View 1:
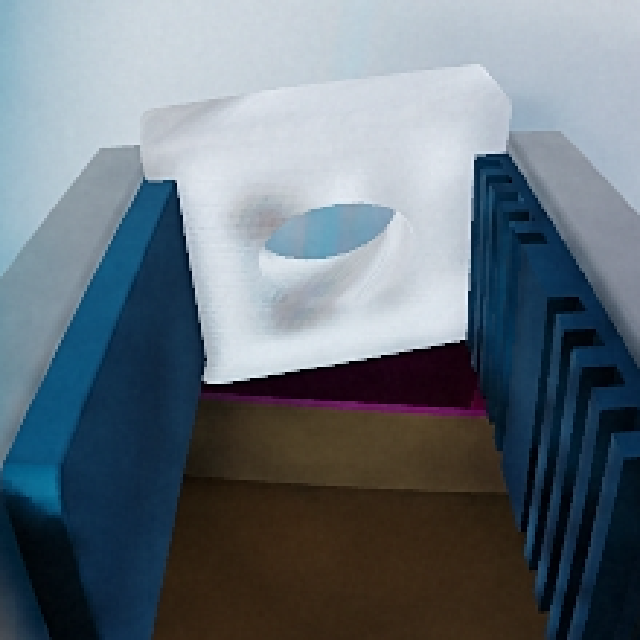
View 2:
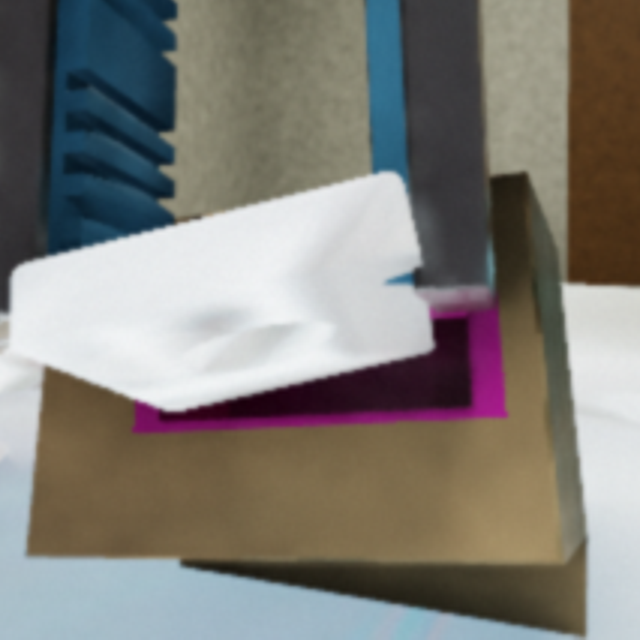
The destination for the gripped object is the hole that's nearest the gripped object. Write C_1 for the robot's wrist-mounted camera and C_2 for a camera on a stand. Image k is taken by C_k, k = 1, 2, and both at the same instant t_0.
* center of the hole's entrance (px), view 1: (334, 363)
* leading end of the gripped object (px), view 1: (336, 343)
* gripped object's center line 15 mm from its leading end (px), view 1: (331, 232)
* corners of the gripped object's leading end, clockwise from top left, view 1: (195, 344), (457, 299), (478, 341), (202, 390)
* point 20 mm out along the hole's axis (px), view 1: (356, 203)
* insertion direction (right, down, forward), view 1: [-0.08, 0.85, 0.53]
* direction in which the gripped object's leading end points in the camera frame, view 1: [0.06, 0.78, 0.62]
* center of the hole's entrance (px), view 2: (305, 357)
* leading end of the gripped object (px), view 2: (296, 351)
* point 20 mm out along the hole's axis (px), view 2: (221, 331)
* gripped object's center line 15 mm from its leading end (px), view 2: (255, 310)
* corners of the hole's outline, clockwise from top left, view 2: (164, 314), (465, 286), (473, 408), (158, 422)
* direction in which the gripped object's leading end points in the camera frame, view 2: [0.19, 0.41, 0.89]
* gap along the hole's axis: 3.0 mm
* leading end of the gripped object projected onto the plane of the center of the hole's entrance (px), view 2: (306, 354)
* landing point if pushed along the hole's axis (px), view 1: (333, 365)
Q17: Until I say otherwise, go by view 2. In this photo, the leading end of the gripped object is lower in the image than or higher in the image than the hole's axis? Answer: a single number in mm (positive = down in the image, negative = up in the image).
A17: -0.4
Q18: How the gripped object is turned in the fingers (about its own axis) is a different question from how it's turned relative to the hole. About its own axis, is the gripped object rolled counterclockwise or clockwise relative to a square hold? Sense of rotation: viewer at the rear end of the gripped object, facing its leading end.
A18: counterclockwise
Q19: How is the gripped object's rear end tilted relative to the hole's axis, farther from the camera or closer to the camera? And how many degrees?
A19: 6° closer
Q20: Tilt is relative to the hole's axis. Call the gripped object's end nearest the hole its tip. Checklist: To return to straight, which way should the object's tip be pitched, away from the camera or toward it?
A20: The tip should be pitched 6° toward the camera.
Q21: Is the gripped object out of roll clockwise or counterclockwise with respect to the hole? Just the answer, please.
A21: counterclockwise
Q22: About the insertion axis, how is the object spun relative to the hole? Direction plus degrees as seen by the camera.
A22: CCW 11°
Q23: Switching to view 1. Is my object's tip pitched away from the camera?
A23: Yes.
